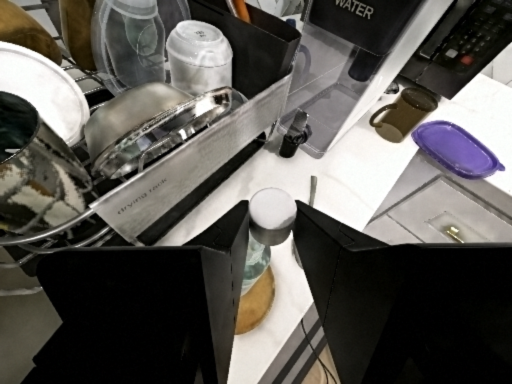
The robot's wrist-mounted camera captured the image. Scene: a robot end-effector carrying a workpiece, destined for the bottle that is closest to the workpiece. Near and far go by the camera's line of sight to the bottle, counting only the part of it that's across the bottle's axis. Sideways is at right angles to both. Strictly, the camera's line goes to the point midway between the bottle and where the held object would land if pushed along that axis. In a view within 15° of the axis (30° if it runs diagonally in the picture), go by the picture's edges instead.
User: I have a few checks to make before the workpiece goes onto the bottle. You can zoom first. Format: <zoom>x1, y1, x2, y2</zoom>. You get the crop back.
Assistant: <zoom>210, 190, 310, 290</zoom>
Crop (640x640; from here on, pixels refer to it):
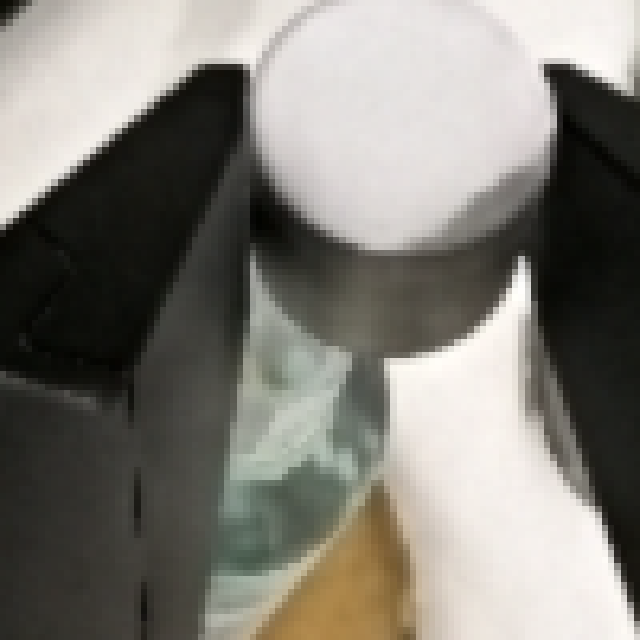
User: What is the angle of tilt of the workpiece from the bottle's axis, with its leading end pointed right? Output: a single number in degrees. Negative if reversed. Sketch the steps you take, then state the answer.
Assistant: Leading end at (384, 227)
20 mm back along its center line: (400, 115)
If it were straight, that would be at (445, 117)
The difference has a component of 41.5 px left
At about 13.99 px/mm, that's 41.5 / 13.99 = 3.0 mm
Its top leans asin(3.0 / 20) = 9° that way, so its leading end points right
=> +9
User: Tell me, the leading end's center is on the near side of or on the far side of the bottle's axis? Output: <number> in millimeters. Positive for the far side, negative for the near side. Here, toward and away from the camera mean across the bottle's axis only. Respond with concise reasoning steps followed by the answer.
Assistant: Leading end at (384, 227), bottle at (273, 313)
Gap along the axis ≈ 16.7 mm
Pushed straight on, it lands at (346, 297)
Its miss has a component of 48.8 px to the far side
Scale that way ≈ 9.93 px/mm
Offset = 48.8 / 9.93 = 4.9 mm
=> +4.9
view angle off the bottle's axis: 21°
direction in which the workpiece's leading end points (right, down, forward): [0.00, 0.54, 0.84]
